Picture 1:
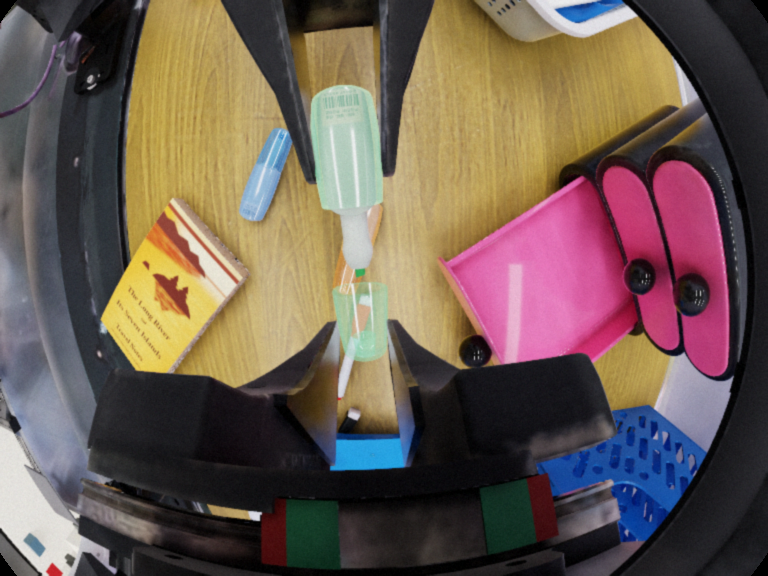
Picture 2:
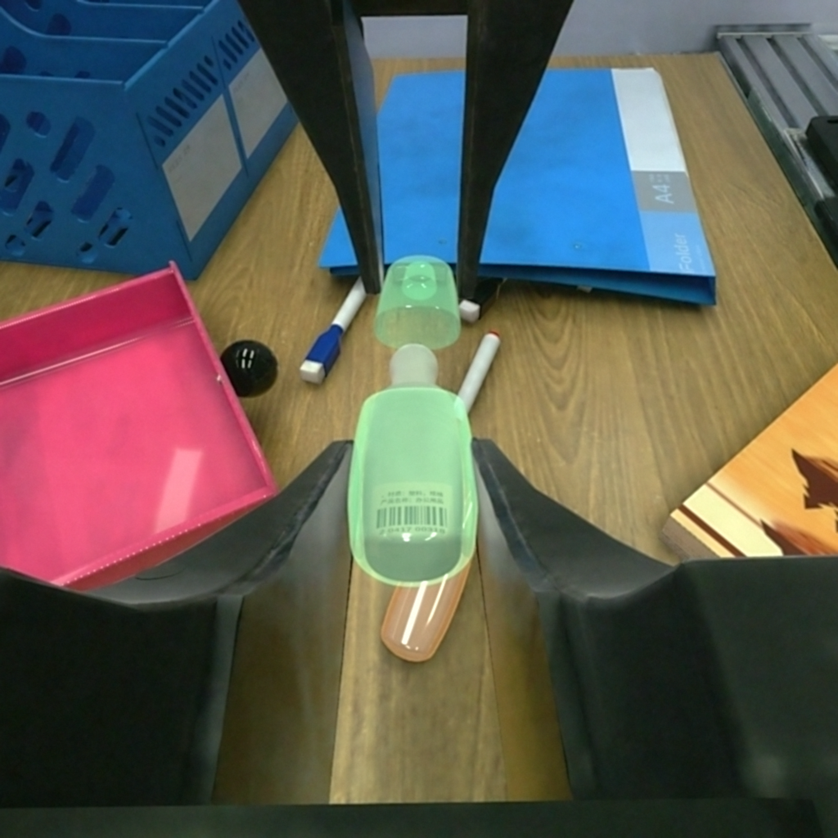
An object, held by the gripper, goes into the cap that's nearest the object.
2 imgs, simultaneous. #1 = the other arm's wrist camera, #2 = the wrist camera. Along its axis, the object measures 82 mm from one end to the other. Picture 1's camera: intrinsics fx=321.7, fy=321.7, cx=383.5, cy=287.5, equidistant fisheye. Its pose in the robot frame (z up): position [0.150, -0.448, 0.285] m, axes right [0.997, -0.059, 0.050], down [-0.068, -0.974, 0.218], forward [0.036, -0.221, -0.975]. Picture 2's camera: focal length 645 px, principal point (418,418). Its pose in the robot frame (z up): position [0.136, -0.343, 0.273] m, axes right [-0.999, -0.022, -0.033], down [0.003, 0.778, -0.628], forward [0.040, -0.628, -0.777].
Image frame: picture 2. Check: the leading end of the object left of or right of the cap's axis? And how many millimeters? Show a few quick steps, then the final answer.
Leading end at (414,344), cap at (417,329)
Gap along the axis ≈ 4.8 mm
Pushed straight in, it lands at (414,335)
Its miss has a component of 2.0 px left
Scale that way ≈ 3.46 px/mm
Offset = 2.0 / 3.46 = 0.6 mm
Final answer: 0.6 mm left

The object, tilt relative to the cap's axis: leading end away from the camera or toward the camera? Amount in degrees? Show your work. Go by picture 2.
If it were straight, the object would be seen about 33° from end-on
It's seen about 29° from end-on
Its tail end leans 33 - 29 = 4° toward the camera, so its leading end points away from the camera
Final answer: 4° away

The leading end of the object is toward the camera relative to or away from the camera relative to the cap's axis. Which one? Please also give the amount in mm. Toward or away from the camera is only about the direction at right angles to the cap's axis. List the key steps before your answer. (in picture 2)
Picture 2: leading end at (414,344), cap at (417,329)
Picture 1: leading end at (360,277), cap at (359,288)
Let g be the gap along the axis, d the offset away from picture 2's camera, and s the offset to the right in picture 2
s ≈ -0.6 mm
In picture 2 it looks 4.3 mm out along the axis: 0.52 g + 0.85 d = 4.3
In picture 1 it looks 5.2 mm out along the axis: 0.91 g + 0.41 d + 0.05 s = 5.2
Solving: g = 4.8 mm, d = 2.1 mm
Final answer: 2.1 mm away

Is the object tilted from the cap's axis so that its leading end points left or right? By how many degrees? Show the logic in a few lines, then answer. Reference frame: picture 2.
Leading end at (414,344)
50 mm back along its center line: (412,455)
If it were straight, that would be at (406,465)
The difference has a component of 5.9 px right
At about 4.49 px/mm, that's 5.9 / 4.49 = 1.3 mm
Its tail end leans asin(1.3 / 50) = 1° that way, so its leading end points left
Final answer: 1° left
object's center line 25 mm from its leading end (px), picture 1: (354,223)
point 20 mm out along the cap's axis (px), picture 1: (356,246)
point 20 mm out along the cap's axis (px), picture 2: (414,368)
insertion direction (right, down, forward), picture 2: [0.03, -0.63, 0.77]
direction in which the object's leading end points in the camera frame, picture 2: [0.00, -0.59, 0.81]
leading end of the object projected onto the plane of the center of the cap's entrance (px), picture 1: (361,286)
